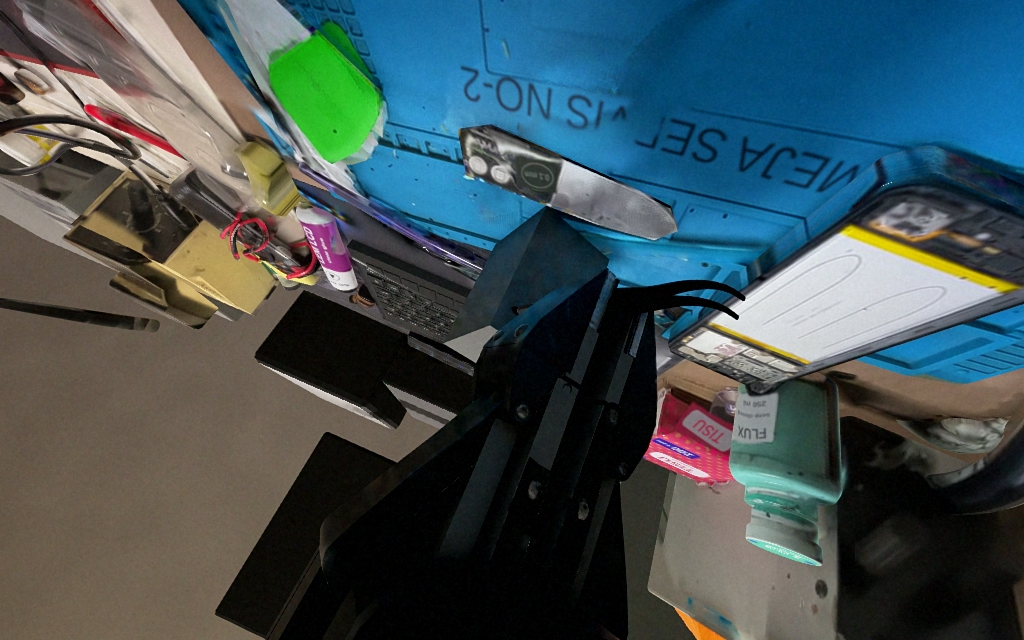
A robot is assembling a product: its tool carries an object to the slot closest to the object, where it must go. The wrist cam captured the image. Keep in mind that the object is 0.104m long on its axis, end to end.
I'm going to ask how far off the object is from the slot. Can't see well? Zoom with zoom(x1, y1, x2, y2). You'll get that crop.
zoom(480, 280, 580, 380)
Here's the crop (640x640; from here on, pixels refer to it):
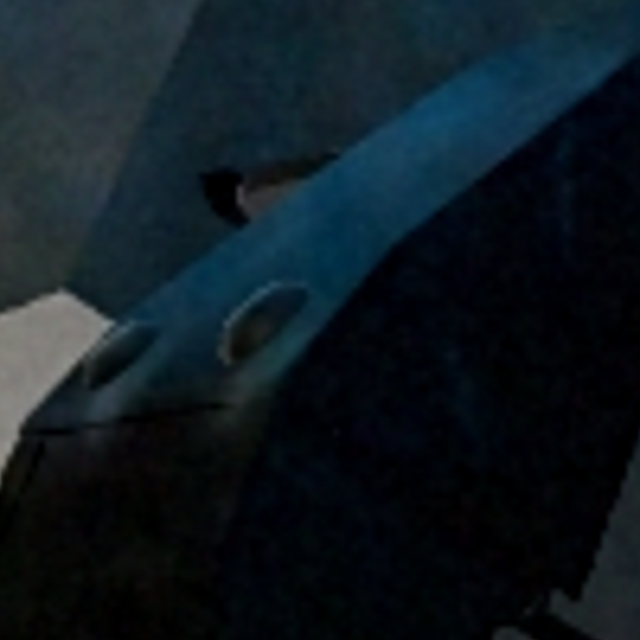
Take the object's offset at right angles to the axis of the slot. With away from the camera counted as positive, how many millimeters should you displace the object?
1.7 mm
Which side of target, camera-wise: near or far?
Near.
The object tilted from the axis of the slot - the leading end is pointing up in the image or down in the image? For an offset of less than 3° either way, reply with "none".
Up
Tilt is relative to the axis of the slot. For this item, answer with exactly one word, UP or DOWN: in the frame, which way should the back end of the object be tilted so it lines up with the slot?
UP
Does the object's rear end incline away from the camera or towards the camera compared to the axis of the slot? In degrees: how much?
Towards, 8.4°
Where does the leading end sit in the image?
[263, 214]
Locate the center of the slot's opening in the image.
[262, 218]
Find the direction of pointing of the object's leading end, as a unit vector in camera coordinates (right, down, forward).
[-0.44, 0.03, 0.90]
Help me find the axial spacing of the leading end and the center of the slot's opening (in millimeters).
2.8 mm
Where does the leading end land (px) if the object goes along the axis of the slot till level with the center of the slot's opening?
[244, 221]
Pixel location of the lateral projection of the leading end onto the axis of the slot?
[281, 210]
